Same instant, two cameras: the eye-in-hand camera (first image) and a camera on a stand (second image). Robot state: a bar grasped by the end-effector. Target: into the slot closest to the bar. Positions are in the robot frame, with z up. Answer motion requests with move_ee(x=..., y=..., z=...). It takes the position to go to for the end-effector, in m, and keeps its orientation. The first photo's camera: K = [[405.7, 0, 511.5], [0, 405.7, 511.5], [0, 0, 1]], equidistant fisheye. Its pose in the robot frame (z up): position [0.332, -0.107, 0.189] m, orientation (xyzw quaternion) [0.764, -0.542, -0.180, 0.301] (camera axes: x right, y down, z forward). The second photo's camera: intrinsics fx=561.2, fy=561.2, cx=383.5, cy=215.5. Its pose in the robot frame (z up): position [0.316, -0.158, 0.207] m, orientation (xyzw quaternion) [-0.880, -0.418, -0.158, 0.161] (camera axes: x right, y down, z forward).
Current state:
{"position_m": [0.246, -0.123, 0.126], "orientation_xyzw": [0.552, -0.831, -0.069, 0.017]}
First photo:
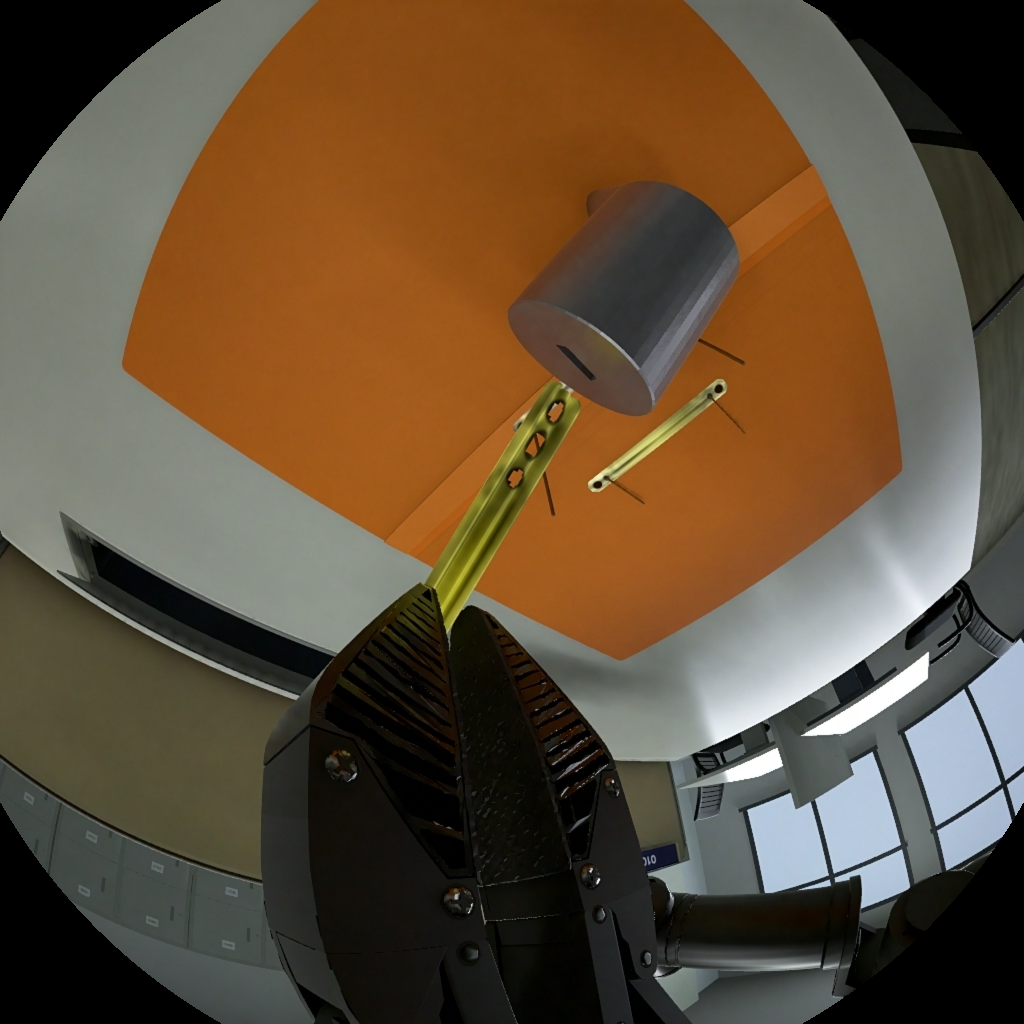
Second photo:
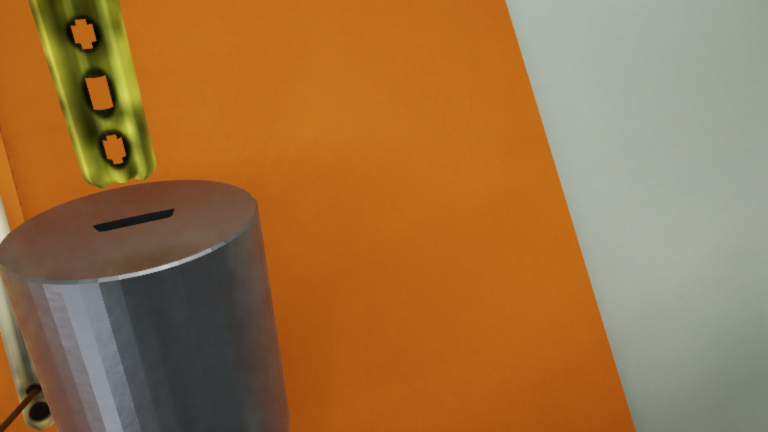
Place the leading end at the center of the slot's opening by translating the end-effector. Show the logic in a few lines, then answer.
Now at [0.246, -0.123, 0.126]
Move by [0.006, -0.002, -0.010]
x: 0.246 + 0.006 = 0.252
y: -0.123 - 0.002 = -0.125
z: 0.126 - 0.010 = 0.116
So: move_ee(x=0.252, y=-0.125, z=0.116)

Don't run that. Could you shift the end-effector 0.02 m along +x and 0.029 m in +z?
move_ee(x=0.266, y=-0.123, z=0.155)
